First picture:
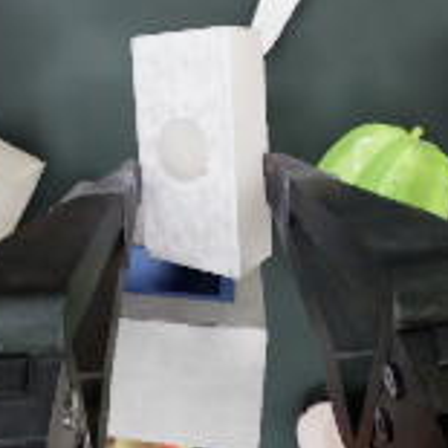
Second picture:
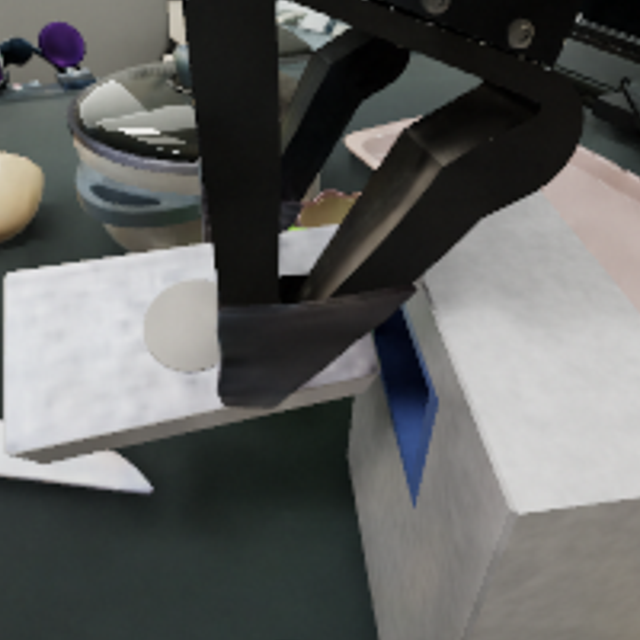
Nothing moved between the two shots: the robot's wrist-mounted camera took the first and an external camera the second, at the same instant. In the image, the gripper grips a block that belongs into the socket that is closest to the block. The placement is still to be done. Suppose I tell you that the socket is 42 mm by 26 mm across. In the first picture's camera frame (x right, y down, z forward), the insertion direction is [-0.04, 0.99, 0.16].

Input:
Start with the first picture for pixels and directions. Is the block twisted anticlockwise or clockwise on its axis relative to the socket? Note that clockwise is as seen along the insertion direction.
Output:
Clockwise

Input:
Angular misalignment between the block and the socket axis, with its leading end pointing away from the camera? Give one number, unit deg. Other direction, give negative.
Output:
-5

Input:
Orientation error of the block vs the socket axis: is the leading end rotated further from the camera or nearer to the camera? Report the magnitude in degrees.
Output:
Nearer, 5°

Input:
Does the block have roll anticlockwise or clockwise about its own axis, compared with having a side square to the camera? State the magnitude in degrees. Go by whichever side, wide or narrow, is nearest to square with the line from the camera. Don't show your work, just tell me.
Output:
Clockwise, 36°

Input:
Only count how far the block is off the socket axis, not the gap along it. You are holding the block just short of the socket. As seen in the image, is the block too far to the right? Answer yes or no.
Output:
Yes

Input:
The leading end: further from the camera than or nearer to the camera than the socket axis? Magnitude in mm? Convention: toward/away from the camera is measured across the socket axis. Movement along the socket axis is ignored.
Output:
Nearer, 1.9 mm
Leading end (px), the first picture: (207, 255)
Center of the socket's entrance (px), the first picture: (157, 268)
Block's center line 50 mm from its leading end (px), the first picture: (199, 101)
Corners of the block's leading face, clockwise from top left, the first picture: (145, 255), (182, 236), (272, 255), (240, 280)
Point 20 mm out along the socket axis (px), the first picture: (158, 210)
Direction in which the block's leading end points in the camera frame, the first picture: [0.06, 1.00, 0.08]
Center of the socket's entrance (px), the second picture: (395, 358)
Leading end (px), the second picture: (356, 308)
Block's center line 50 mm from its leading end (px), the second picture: (132, 350)
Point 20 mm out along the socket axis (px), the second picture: (303, 365)
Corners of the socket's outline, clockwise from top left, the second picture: (383, 253), (429, 392), (410, 480), (372, 335)
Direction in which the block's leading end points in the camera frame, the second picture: [0.95, -0.14, 0.27]
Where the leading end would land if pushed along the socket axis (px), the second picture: (381, 307)
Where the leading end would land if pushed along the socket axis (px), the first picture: (207, 273)
